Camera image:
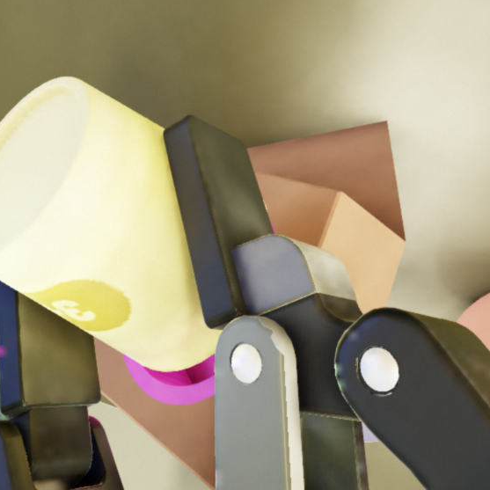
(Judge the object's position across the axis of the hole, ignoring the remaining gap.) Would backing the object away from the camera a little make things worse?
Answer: No

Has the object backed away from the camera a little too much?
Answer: No

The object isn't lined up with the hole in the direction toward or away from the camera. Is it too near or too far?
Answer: Too near
